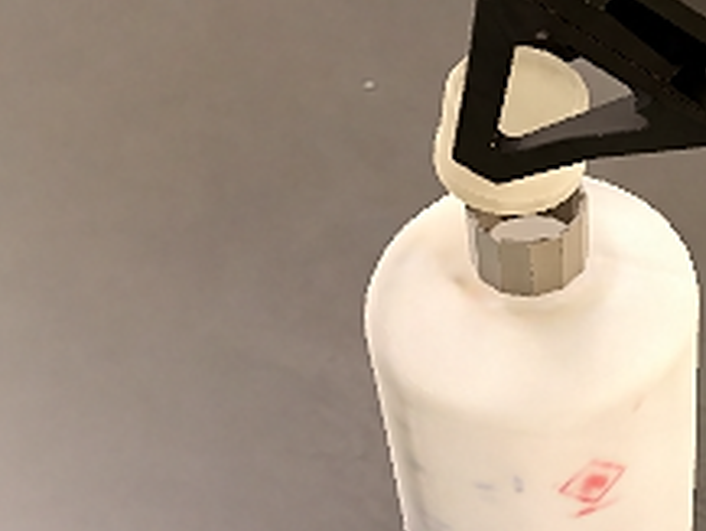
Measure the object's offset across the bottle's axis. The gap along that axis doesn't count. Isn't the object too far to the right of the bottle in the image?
No

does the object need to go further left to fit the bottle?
no

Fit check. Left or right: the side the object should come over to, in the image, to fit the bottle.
Right

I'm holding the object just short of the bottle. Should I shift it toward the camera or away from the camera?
I should shift it toward the camera.

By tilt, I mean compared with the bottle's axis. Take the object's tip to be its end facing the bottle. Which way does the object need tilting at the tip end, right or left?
Right

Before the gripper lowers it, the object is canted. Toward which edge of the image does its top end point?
Right

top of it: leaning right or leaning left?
right
